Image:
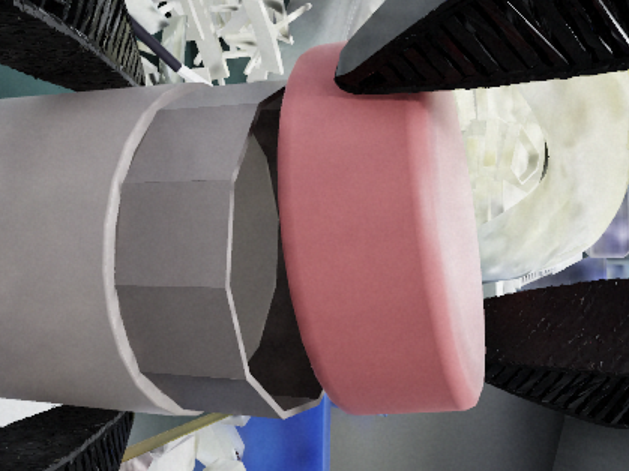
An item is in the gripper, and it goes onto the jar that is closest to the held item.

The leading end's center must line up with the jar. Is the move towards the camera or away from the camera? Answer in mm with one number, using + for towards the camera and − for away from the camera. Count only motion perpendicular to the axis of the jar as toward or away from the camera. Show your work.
Leading end at [340, 226], jar at [307, 244]
Gap along the axis ≈ 6.5 mm
Pushed straight on, it lands at [313, 226]
Its miss has a component of 5.3 px away from the camera
Scale that way ≈ 1.73 px/mm
Offset = 5.3 / 1.73 = 3.1 mm
Answer: 3.1
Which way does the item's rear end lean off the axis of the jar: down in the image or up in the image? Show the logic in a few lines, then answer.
Leading end at [340, 226]
20 mm back along its center line: [429, 215]
If it were straight, that would be at [428, 226]
The difference has a component of 10.6 px up in the image
At about 4.7 px/mm, that's 10.6 / 4.7 = 2.3 mm
Its rear end leans asin(2.3 / 20) = 7° that way, so its leading end points down in the image
Answer: Up
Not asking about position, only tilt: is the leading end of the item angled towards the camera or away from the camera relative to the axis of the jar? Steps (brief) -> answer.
Leading end at [340, 226]
20 mm back along its center line: [429, 215]
If it were straight, that would be at [428, 226]
The difference has a component of 1.8 px away from the camera
At about 1.08 px/mm, that's 1.8 / 1.08 = 1.7 mm
Its rear end leans asin(1.7 / 20) = 5° that way, so its leading end points towards the camera
Answer: Towards
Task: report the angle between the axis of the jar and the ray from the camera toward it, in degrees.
67 degrees
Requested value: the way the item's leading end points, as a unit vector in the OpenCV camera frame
[-0.96, 0.14, 0.25]
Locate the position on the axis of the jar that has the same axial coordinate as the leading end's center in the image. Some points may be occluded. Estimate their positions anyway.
[335, 244]
